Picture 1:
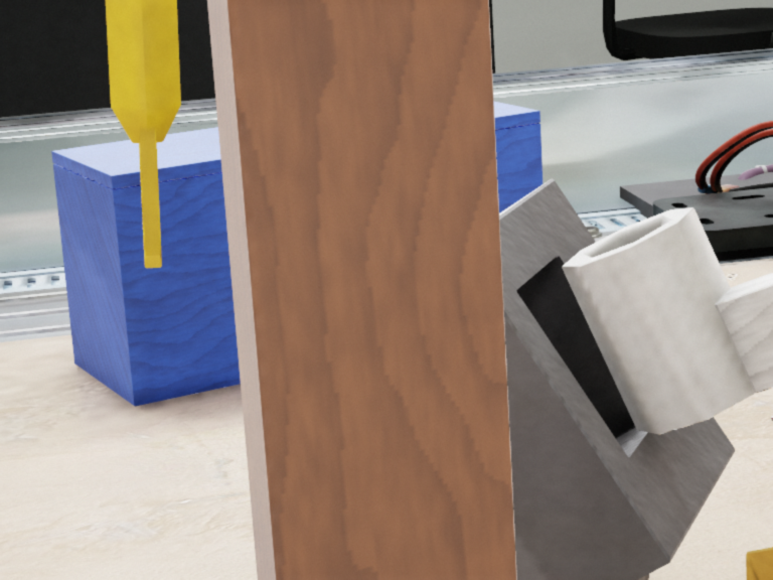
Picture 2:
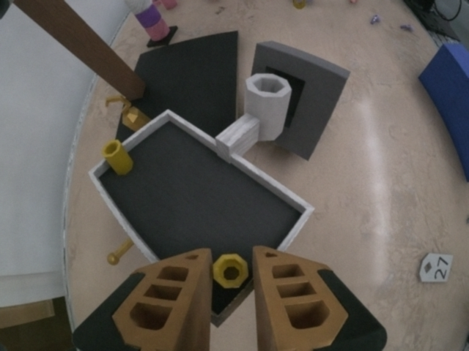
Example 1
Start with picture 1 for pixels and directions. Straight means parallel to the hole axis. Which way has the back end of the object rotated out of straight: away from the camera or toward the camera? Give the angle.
Toward the camera, 5°

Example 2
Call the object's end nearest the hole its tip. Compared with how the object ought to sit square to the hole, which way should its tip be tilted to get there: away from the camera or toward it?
Toward it

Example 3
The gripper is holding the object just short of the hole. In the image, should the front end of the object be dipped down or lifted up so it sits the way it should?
down

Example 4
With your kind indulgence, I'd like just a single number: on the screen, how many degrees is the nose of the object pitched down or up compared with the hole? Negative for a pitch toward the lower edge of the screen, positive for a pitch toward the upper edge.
+11°

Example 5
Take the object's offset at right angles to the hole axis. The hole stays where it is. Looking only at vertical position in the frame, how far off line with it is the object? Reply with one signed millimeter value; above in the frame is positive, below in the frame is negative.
+0.7 mm
